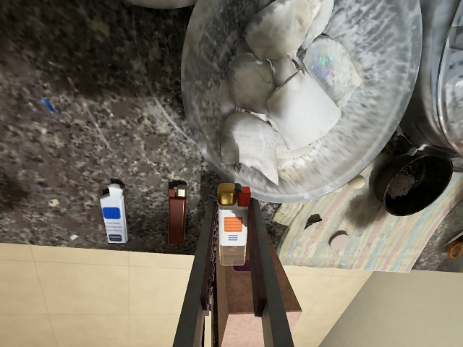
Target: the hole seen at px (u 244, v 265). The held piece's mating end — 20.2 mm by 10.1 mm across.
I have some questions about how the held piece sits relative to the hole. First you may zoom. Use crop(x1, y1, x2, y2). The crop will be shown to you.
crop(140, 180, 280, 320)
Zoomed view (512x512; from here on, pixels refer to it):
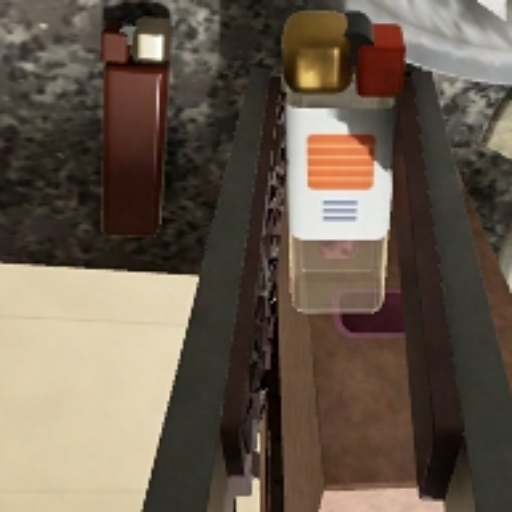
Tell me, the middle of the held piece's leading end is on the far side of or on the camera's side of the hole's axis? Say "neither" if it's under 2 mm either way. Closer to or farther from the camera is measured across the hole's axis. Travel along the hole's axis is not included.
camera's side
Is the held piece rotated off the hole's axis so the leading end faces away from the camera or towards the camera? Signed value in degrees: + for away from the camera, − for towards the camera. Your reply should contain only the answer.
8
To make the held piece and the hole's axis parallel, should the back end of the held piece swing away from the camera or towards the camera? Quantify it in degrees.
away, 8°
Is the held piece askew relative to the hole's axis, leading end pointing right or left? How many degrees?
right, 6°
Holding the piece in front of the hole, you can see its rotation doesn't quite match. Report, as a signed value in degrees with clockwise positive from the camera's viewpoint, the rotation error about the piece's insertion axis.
+6 degrees
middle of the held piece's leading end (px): [337, 296]
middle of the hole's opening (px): [382, 312]
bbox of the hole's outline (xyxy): [337, 291, 430, 333]
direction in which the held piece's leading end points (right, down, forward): [-0.01, 0.88, 0.47]
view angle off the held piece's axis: 34°
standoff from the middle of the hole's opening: 15.5 mm
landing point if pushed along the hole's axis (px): [327, 344]
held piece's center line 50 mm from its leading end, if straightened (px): [376, 109]
